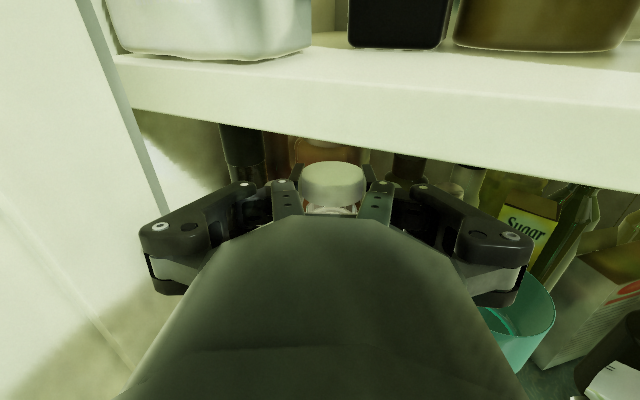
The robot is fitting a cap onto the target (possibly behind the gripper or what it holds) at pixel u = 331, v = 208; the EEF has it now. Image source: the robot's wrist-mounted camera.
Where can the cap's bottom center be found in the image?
(332, 191)
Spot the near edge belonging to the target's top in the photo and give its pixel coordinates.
(331, 224)
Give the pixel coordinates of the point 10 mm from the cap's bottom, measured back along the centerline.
(332, 177)
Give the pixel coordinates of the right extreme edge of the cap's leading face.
(363, 192)
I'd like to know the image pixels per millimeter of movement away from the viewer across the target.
0.9
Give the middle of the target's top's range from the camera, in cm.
18.7 cm
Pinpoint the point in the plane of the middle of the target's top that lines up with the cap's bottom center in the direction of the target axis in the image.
(331, 208)
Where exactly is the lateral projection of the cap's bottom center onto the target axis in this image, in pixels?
(331, 191)
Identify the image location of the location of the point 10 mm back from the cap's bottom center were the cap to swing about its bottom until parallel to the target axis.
(332, 178)
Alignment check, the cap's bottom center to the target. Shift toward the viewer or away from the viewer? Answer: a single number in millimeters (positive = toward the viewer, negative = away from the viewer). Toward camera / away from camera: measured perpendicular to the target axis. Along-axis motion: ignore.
-0.2
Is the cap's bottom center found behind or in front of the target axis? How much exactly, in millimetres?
In front, 0.2 mm
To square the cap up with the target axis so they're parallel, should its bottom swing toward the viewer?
No
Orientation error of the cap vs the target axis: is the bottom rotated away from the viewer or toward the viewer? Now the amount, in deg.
Toward, 4.5°
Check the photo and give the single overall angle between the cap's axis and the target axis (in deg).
4.5°
